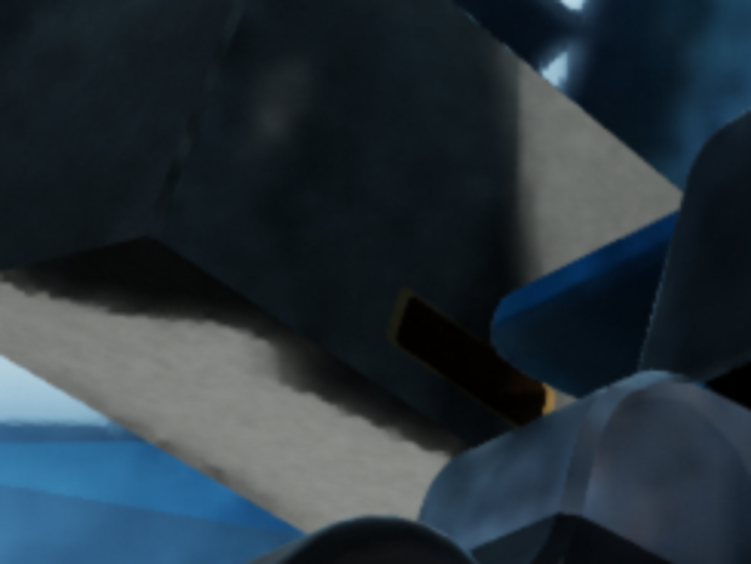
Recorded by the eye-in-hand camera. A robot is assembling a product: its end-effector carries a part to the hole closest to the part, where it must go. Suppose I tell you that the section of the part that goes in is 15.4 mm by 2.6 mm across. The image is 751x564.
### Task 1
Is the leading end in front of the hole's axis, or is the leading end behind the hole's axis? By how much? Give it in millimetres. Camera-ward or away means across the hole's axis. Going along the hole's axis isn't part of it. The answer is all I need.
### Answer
5.3 mm in front

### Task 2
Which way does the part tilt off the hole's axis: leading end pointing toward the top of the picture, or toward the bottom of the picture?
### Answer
down

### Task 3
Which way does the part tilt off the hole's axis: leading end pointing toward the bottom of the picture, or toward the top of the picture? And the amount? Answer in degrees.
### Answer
10.2 degrees down

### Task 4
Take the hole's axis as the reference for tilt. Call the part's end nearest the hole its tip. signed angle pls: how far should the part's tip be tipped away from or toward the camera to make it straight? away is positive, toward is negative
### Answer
-10.6°

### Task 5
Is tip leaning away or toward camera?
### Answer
away
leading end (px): (544, 369)
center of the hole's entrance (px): (474, 366)
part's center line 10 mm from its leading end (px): (618, 334)

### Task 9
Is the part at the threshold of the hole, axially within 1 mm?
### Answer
no
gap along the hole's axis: 12.9 mm
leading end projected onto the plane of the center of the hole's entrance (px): (429, 387)
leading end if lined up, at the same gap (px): (588, 348)
